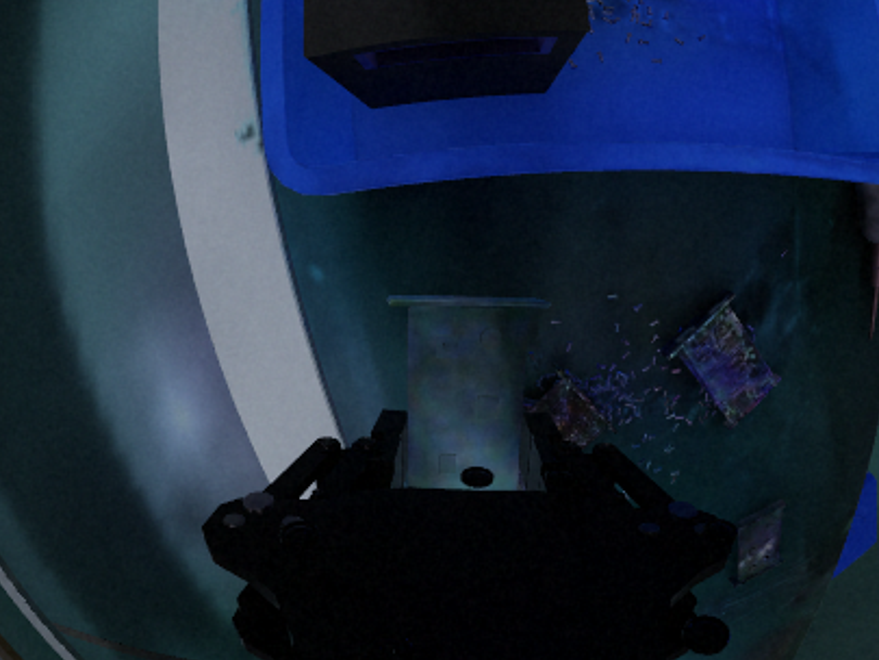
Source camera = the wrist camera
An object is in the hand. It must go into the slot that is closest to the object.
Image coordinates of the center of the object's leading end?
(469, 298)

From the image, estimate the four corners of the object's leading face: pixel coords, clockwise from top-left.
(387, 295), (537, 298), (551, 302), (389, 299)

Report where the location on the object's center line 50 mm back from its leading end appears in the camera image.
(463, 462)

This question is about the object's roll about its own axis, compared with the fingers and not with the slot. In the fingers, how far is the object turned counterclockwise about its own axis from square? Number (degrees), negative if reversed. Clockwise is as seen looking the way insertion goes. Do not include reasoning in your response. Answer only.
-12

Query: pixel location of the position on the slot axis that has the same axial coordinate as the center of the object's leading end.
(475, 298)

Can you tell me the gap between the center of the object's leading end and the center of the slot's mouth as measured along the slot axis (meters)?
0.0696 m

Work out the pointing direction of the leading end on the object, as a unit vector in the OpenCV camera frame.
[0.05, -0.99, -0.16]

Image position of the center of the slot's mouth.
(455, 50)

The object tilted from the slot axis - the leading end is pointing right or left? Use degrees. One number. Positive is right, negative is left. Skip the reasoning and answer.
8

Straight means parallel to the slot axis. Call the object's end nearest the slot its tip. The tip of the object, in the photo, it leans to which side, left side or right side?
right

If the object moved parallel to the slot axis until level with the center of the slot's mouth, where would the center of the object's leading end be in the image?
(449, 51)

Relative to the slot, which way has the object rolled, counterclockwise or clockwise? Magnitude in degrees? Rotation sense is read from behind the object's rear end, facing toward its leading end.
clockwise, 14 degrees

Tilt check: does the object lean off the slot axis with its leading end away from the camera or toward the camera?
away

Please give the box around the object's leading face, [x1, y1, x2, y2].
[387, 295, 551, 302]
